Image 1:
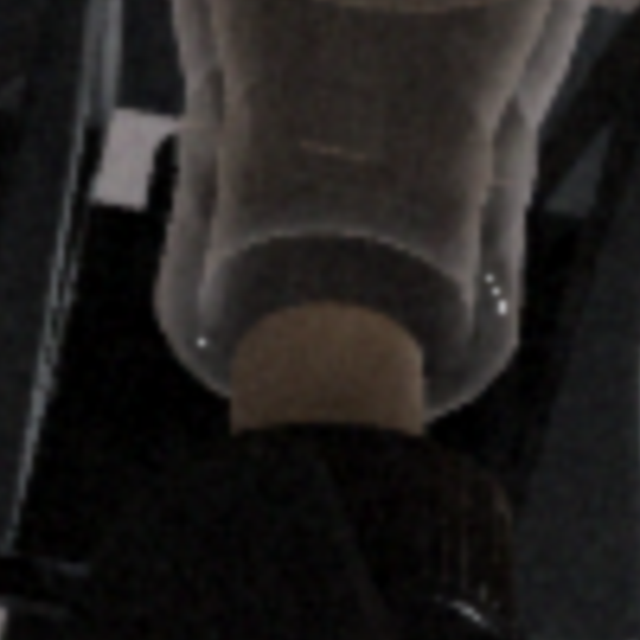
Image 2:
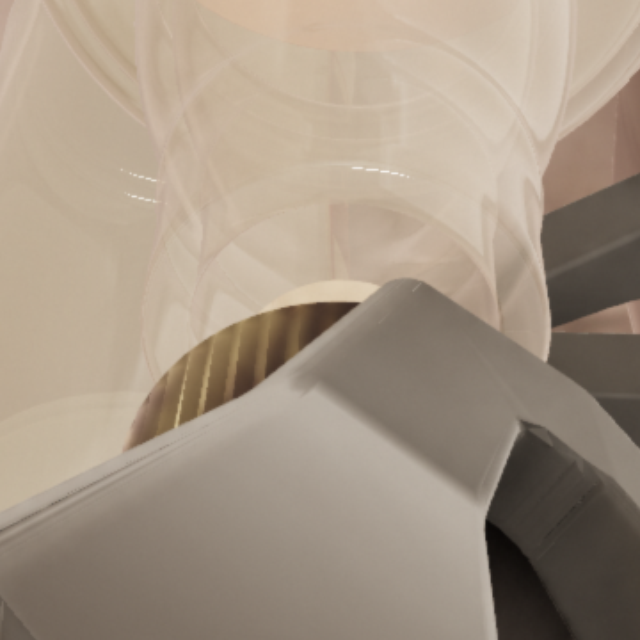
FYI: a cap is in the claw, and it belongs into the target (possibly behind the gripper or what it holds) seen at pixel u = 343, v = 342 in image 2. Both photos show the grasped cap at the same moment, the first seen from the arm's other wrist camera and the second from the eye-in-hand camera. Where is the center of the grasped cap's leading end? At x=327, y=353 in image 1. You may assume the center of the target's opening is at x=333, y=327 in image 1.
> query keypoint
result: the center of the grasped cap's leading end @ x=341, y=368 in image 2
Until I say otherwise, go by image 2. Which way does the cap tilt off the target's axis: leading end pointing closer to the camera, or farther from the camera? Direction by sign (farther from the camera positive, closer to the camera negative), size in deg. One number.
6
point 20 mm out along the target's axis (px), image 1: x=306, y=534
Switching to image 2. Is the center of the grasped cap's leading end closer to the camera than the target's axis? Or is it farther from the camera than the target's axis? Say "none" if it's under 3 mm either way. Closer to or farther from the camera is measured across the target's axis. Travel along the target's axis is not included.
none
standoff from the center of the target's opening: 2.9 mm
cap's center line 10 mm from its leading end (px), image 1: x=326, y=459
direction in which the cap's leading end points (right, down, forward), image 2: [0.04, -0.44, 0.90]
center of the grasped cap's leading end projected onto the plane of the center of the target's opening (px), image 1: x=331, y=326
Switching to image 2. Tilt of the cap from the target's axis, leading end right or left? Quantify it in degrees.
left, 1°
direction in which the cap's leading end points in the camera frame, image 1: [0.06, -0.83, 0.55]
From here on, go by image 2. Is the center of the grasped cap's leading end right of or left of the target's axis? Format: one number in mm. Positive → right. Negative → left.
-0.1
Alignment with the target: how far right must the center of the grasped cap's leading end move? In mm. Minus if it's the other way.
0.1
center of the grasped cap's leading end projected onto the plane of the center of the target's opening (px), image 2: x=342, y=344
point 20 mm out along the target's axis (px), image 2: x=337, y=531
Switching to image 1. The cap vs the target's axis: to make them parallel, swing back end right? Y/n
no
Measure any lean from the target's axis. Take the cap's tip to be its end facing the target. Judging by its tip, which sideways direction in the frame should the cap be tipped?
Right
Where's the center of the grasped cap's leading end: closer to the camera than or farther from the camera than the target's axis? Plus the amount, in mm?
closer, 0.1 mm
